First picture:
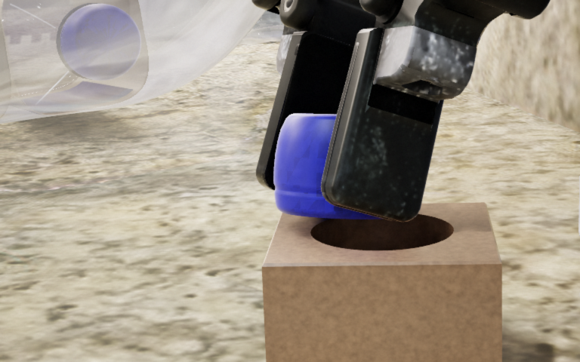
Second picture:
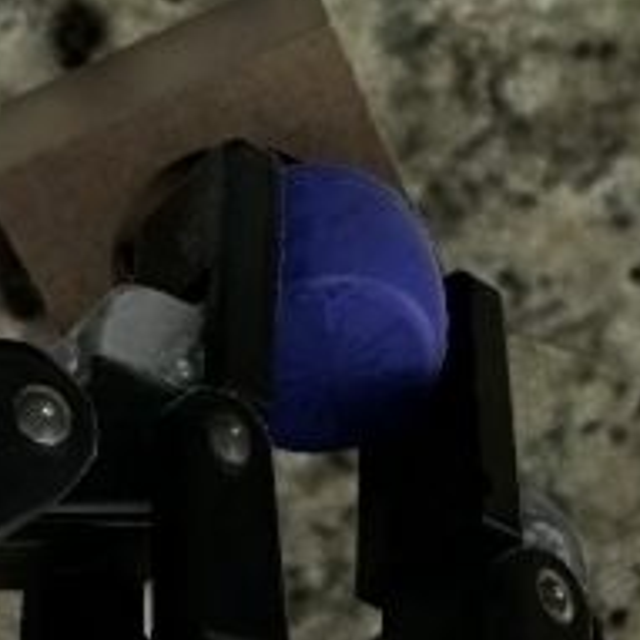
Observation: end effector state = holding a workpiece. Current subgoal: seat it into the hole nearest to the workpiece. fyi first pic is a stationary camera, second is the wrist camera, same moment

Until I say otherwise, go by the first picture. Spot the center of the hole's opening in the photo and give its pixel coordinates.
(381, 230)
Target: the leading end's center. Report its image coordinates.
(341, 214)
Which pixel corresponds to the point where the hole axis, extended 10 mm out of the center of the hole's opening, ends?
(380, 187)
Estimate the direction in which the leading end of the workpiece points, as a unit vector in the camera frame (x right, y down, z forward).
[-0.02, 1.00, 0.08]
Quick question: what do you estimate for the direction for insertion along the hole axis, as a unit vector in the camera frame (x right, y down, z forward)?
[0.04, 0.97, 0.23]
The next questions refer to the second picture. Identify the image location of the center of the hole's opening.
(234, 260)
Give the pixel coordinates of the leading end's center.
(306, 255)
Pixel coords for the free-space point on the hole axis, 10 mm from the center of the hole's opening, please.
(238, 294)
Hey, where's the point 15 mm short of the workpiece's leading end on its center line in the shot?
(321, 327)
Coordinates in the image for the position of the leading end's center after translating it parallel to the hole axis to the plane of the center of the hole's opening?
(304, 245)
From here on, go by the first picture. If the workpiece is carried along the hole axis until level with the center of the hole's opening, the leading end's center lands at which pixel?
(342, 228)
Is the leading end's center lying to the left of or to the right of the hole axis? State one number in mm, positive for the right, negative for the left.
-9.0
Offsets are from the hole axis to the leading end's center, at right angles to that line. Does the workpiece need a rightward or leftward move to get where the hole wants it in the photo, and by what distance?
Rightward, 9.0 mm
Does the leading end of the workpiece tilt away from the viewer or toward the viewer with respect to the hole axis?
toward
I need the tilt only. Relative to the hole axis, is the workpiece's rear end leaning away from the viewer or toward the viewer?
away
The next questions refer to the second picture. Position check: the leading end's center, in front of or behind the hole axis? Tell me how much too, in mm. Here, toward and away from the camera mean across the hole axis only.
in front, 0.3 mm
